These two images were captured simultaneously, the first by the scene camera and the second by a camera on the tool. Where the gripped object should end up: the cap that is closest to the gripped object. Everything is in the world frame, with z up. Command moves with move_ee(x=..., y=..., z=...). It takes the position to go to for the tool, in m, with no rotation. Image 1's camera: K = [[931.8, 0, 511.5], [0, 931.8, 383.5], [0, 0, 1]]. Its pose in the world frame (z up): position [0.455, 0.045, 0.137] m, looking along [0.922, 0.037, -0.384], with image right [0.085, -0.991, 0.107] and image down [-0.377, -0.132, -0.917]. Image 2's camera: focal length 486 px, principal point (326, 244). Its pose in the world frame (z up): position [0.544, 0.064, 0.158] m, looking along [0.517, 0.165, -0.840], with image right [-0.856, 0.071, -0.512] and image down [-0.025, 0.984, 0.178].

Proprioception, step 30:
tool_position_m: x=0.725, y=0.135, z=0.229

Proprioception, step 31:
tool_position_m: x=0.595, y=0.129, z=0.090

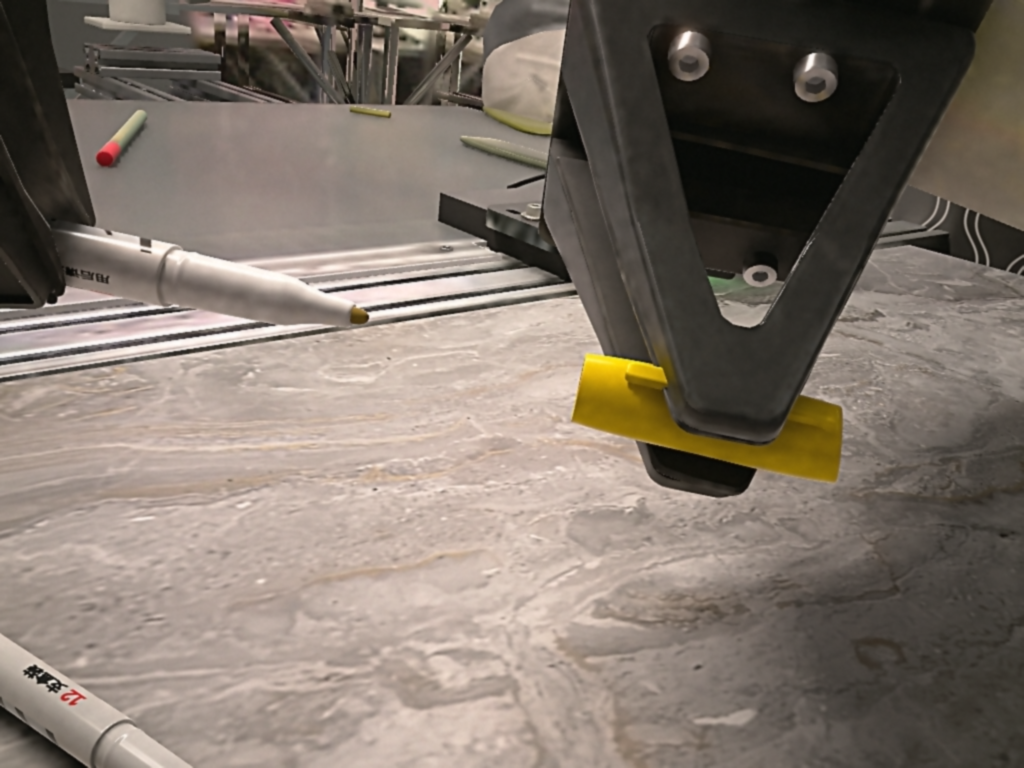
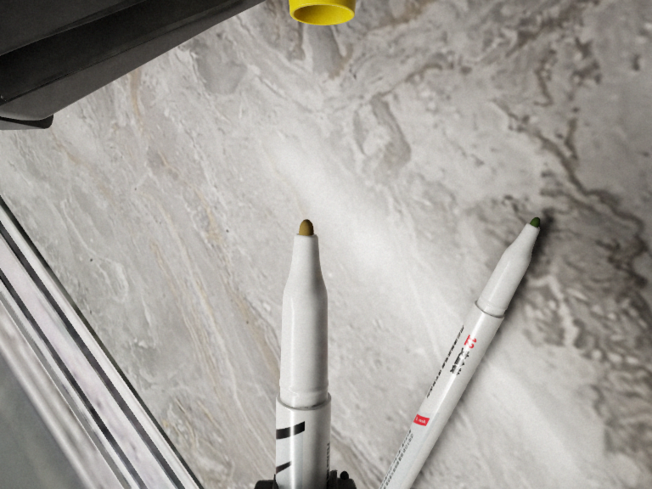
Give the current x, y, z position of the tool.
x=0.595, y=0.129, z=0.090
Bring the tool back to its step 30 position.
move_ee(x=0.725, y=0.135, z=0.229)
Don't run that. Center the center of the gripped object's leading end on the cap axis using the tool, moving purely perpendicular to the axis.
move_ee(x=0.594, y=0.129, z=0.087)
